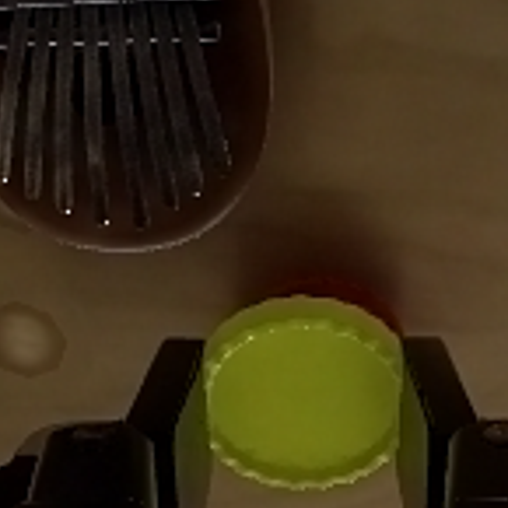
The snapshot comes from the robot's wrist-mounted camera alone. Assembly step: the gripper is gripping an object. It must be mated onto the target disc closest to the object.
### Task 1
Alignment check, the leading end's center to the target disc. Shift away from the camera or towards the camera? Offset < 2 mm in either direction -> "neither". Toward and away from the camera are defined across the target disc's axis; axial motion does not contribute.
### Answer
away
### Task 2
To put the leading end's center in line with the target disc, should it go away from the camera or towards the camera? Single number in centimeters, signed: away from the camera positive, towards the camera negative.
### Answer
2.2
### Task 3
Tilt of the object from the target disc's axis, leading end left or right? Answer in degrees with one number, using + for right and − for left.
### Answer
0
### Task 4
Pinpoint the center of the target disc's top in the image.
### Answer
[324, 370]
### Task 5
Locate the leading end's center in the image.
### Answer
[303, 384]
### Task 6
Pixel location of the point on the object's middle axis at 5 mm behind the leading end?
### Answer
[303, 406]
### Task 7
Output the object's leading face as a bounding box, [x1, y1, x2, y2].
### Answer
[195, 294, 411, 463]
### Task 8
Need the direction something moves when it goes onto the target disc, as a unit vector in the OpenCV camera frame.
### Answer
[-0.04, -0.45, 0.89]
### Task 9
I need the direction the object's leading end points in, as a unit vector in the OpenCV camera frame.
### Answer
[-0.03, -0.46, 0.89]
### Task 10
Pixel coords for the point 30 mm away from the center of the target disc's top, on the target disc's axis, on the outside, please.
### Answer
[327, 480]
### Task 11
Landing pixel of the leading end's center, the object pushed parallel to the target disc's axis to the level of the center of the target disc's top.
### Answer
[304, 270]
